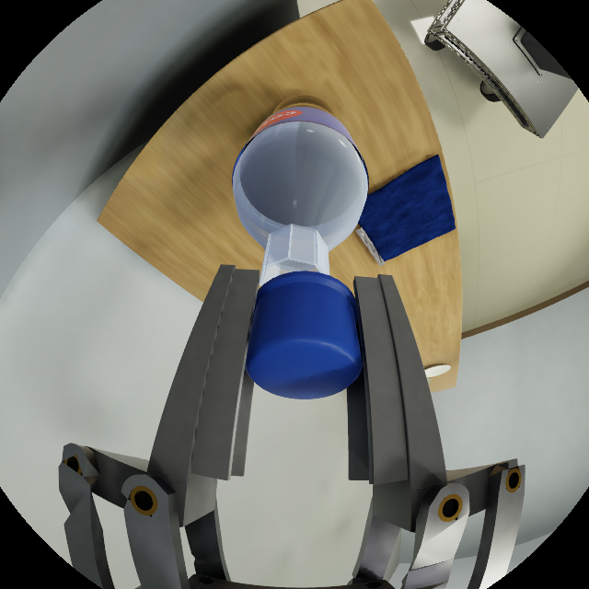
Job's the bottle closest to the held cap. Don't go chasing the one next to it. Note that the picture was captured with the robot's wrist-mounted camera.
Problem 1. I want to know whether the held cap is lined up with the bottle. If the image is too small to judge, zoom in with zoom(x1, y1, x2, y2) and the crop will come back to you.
zoom(170, 190, 460, 480)
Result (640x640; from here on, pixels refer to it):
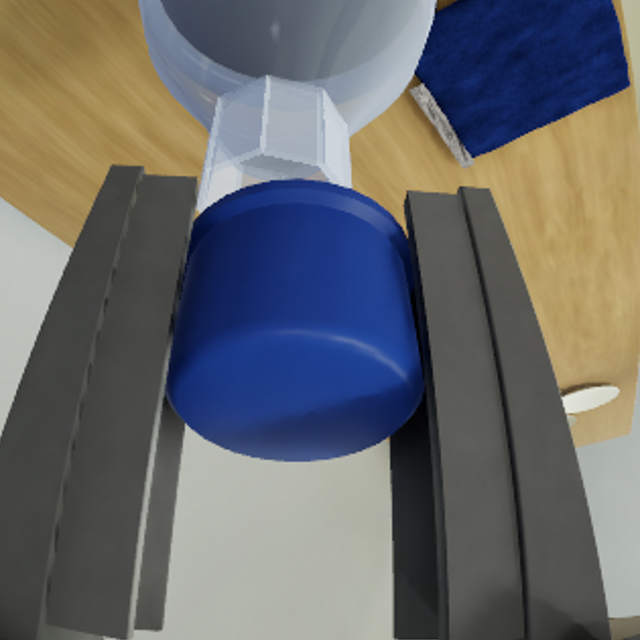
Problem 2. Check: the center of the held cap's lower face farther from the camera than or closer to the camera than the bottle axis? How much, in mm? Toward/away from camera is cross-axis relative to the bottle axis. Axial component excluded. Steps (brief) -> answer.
Leading end at [295, 275], bottle at [272, 204]
Gap along the axis ≈ 18.9 mm
Pushed straight on, it lands at [298, 178]
Its miss has a component of 26.9 px closer to the camera
Scale that way ≈ 3.85 px/mm
Offset = 26.9 / 3.85 = 7.0 mm
Final answer: Closer, 7.0 mm
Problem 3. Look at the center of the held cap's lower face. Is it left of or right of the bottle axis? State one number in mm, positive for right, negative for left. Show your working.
Leading end at [295, 275], bottle at [272, 204]
Gap along the axis ≈ 18.9 mm
Pushed straight on, it lands at [298, 178]
Its miss has a component of 25.3 px right
Scale that way ≈ 5.86 px/mm
Offset = 25.3 / 5.86 = 4.3 mm
Final answer: 4.3
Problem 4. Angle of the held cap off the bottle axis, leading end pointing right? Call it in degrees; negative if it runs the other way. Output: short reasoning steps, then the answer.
Leading end at [295, 275]
20 mm back along its center line: [293, 393]
If it were straight, that would be at [291, 407]
The difference has a component of 0.6 px right
At about 8.14 px/mm, that's 0.6 / 8.14 = 0.1 mm
Its rear end leans asin(0.1 / 20) = 0° that way
Final answer: 0
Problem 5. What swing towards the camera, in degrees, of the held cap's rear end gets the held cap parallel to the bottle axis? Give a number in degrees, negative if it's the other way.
-12
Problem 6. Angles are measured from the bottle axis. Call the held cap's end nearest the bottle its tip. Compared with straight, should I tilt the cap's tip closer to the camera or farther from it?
Closer to the camera.
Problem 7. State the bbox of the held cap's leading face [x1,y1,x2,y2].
[179, 179, 412, 345]
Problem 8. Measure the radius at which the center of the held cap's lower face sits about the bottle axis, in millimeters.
8.2 mm
